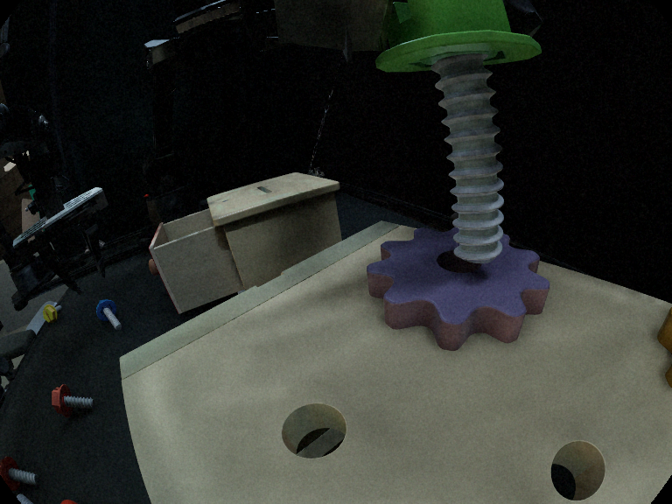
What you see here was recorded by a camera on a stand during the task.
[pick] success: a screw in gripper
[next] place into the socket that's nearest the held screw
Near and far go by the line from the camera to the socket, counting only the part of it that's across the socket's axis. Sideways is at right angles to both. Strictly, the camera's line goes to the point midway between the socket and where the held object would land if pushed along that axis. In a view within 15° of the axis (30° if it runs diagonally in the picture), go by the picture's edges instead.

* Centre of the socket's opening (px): (459, 260)
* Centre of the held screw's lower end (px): (475, 255)
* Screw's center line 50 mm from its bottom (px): (452, 43)
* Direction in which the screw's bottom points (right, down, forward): [0.23, 0.86, 0.45]
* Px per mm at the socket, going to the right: 3.4
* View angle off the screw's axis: 59°
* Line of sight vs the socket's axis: 61°
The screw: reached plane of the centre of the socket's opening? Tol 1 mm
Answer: No
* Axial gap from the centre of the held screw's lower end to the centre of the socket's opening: 6 mm
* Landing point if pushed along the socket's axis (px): (472, 274)
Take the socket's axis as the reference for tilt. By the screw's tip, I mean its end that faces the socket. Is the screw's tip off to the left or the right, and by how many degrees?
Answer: The right, 4°
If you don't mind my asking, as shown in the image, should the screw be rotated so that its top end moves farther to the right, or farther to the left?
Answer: Its top end should move 4° farther to the right.
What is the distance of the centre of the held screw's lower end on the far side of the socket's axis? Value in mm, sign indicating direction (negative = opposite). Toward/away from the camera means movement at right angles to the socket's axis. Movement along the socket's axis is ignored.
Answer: -7
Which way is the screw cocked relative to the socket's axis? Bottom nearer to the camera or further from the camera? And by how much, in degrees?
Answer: Further, 3°
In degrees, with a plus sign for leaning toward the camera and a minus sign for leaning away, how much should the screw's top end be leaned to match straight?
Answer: -3°
